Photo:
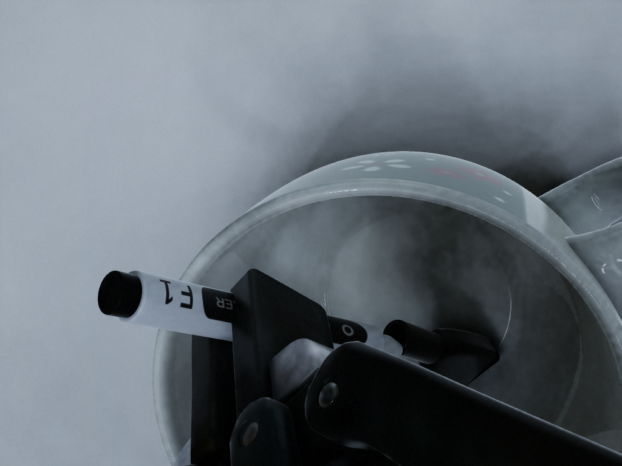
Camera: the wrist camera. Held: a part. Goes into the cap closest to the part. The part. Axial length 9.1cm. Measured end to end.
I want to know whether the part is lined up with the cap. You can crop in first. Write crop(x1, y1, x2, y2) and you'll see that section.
crop(270, 216, 520, 466)
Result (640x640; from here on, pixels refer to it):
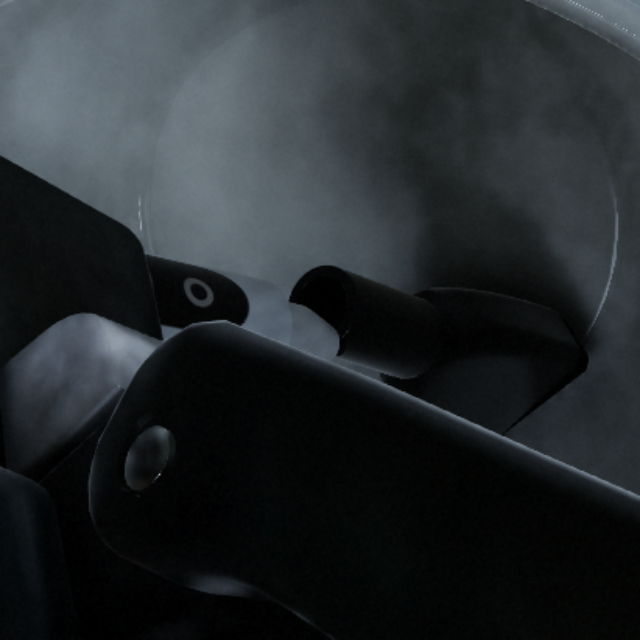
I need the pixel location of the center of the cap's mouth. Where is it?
(320, 307)
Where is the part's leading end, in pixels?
(346, 348)
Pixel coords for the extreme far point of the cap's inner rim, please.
(296, 299)
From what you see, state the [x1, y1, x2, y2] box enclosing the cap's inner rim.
[295, 275, 346, 338]
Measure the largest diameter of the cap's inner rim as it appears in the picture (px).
64
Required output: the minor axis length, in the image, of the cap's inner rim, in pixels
50
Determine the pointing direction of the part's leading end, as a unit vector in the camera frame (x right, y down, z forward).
[0.68, 0.23, 0.70]
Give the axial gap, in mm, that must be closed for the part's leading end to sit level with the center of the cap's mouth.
15.1 mm
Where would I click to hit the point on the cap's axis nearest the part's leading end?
(239, 279)
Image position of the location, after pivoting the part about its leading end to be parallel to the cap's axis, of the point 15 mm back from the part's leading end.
(257, 319)
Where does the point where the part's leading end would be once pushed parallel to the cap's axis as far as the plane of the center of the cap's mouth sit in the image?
(427, 374)
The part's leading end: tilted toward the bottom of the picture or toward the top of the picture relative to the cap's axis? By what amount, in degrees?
4 deg up
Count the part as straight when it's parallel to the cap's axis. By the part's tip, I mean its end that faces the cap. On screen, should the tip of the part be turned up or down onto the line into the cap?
down
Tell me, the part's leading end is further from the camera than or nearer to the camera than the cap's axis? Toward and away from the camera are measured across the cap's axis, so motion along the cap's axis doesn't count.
nearer
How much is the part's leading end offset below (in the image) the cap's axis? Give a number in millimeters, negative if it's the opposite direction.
3.4
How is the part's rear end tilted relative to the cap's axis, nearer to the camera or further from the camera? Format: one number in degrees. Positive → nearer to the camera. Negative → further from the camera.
1
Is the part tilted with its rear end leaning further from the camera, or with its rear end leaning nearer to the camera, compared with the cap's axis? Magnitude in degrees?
1 deg nearer
